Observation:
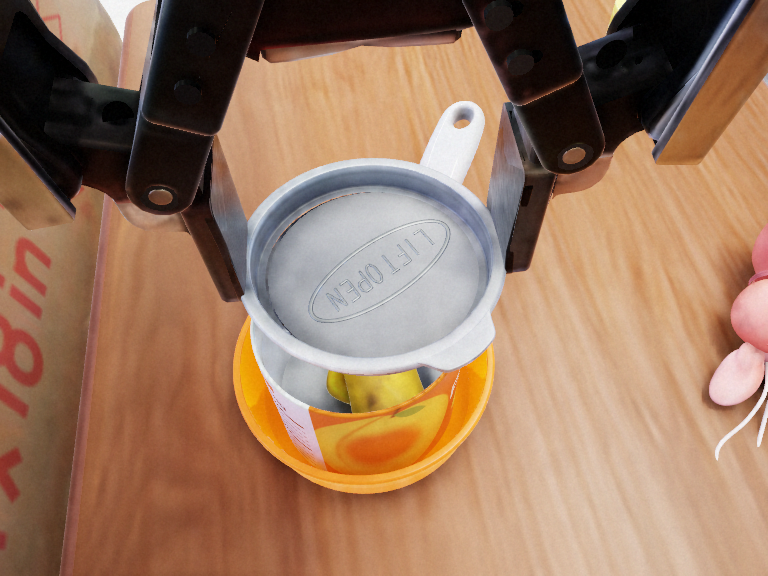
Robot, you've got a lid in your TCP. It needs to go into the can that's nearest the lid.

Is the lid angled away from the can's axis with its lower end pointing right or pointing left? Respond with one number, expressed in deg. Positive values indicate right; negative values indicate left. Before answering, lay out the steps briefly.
Lower end at [372, 272]
10 mm back along its center line: [370, 248]
If it were straight, that would be at [370, 249]
The difference has a component of 0.1 px left
At about 4.08 px/mm, that's 0.1 / 4.08 = 0.0 mm
Its back end leans asin(0.0 / 10) = 0° that way
Answer: 0

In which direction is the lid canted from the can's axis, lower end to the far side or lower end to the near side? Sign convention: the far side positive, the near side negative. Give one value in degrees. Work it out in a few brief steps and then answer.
If it were straight, the lid would be seen about 36° from end-on
It's seen about 36° from end-on
Its back end leans 36 - 36 = 0°
Answer: 0

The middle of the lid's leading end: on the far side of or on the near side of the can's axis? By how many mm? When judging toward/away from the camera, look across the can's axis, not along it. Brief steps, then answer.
Lower end at [372, 272], can at [358, 317]
Gap along the axis ≈ 27.6 mm
Pushed straight in, it lands at [376, 327]
Its miss has a component of 12.2 px to the near side
Scale that way ≈ 2.9 px/mm
Offset = 12.2 / 2.9 = 4.2 mm
Answer: Near side, 4.2 mm
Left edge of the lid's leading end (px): [255, 284]
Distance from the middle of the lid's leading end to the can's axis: 6.6 mm
